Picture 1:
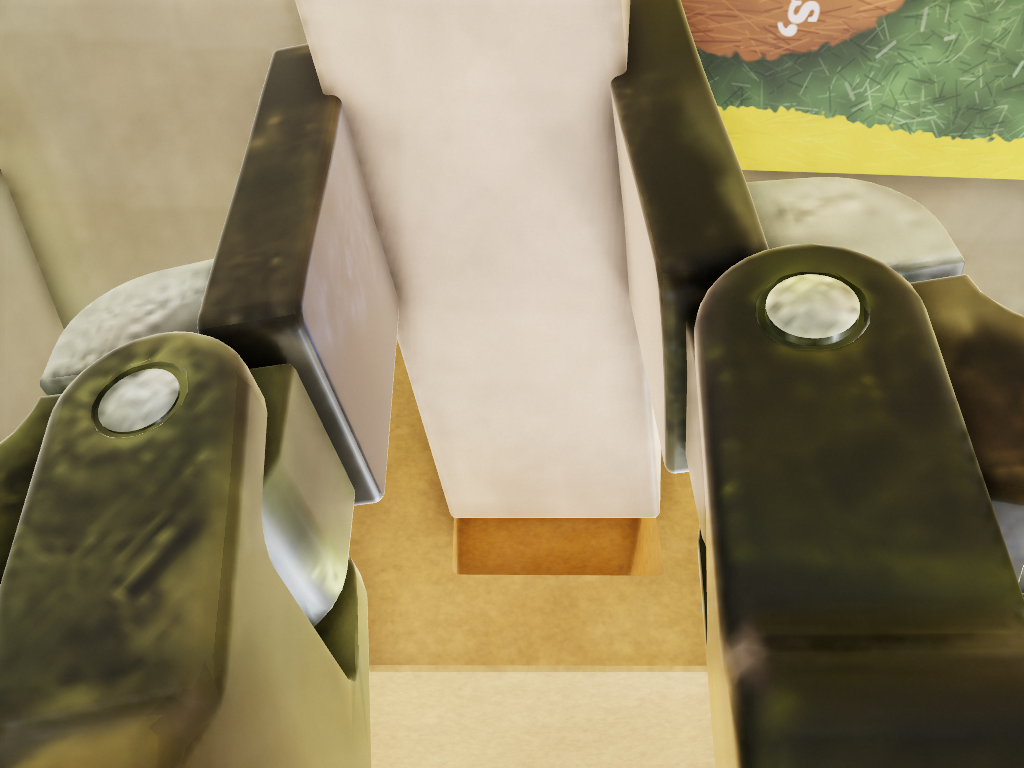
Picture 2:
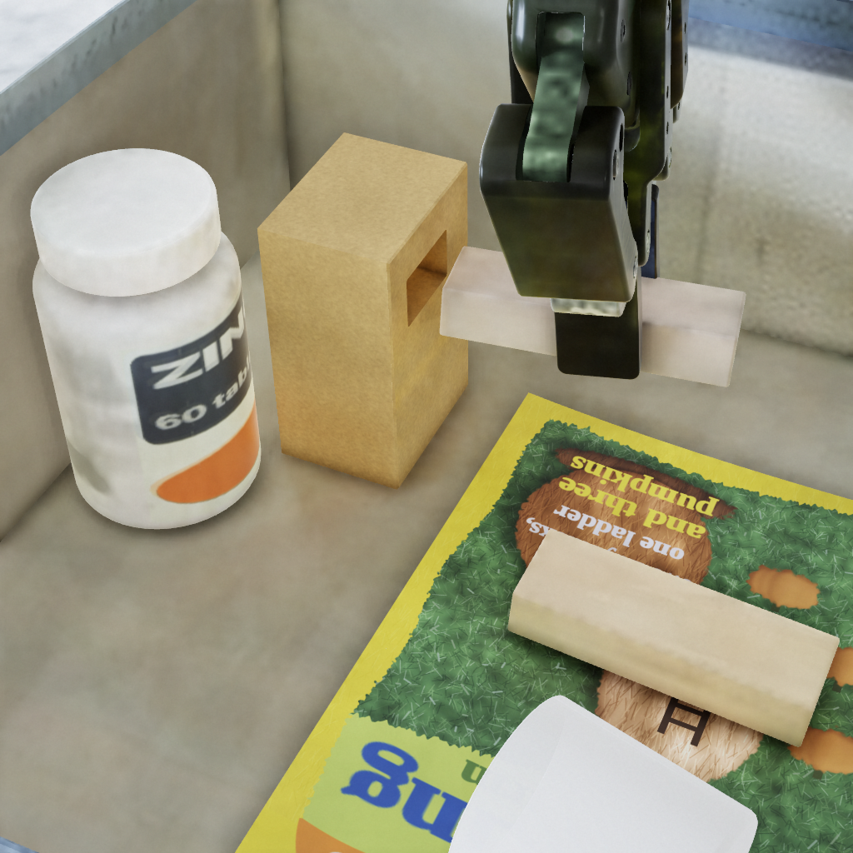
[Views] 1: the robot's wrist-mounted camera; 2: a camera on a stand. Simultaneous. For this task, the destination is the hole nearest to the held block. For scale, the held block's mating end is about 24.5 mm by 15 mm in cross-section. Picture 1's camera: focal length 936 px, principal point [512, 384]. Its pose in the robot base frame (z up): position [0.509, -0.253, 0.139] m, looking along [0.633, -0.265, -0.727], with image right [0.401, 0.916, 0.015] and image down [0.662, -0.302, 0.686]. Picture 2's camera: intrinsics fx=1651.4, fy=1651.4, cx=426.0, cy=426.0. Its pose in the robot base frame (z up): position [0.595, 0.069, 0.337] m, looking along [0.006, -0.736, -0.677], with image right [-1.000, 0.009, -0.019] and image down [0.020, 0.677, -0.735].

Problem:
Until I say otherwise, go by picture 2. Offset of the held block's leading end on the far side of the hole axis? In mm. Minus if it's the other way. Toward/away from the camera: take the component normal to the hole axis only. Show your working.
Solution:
Picture 2: leading end at [450, 289], hole at [427, 277]
Picture 1: leading end at [558, 474], hole at [555, 522]
Let g be the gap along the axis, d the offset away from picture 2's camera, and s the offset downward in picture 2
s ≈ 1.4 mm
In picture 2 it looks 6.9 mm out along the axis: 0.94 g + 0.34 d = 6.9
In picture 1 it looks -0.3 mm across the axis (right is positive): -0.84 d + 0.55 s = -0.3
Solving: g = 6.9 mm, d = 1.3 mm
Answer: 1.3
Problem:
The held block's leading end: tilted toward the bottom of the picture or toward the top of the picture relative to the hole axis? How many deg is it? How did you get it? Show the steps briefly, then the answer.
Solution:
Leading end at [450, 289]
50 mm back along its center line: [635, 321]
If it were straight, that would be at [627, 337]
The difference has a component of 17.3 px toward the top of the picture
At about 3.85 px/mm, that's 17.3 / 3.85 = 4.5 mm
Its back end leans asin(4.5 / 50) = 5° that way, so its leading end points toward the bottom of the picture
Answer: 5° down
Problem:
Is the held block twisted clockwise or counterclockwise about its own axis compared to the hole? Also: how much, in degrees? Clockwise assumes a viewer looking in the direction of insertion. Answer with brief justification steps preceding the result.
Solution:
Across its leading end, its midline runs from [449, 312] to [452, 265]
Matched to the hole, that would run from [450, 310] to [451, 267]
So it's rolled about 8° clockwise
Answer: 8° clockwise
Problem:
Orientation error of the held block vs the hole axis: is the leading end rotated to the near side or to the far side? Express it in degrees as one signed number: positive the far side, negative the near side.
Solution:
-10
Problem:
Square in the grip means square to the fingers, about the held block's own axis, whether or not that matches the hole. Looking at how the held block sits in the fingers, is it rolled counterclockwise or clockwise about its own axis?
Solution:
Clockwise
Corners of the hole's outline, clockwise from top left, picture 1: [455, 473], [649, 475], [665, 575], [451, 574]
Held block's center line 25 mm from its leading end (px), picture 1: [529, 310]
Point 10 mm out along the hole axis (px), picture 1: [561, 468]
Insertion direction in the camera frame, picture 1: [-0.03, 0.73, 0.69]
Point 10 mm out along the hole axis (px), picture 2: [461, 286]
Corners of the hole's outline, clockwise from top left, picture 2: [446, 228], [447, 274], [407, 328], [406, 281]
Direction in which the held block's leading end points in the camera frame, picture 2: [-0.97, -0.18, 0.17]
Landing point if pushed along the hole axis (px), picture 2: [427, 283]
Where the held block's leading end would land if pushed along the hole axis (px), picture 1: [554, 510]
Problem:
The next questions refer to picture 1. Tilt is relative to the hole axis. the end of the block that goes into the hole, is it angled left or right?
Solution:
right
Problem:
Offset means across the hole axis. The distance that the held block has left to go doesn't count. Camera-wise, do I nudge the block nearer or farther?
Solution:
nearer
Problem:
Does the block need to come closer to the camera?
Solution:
Yes.
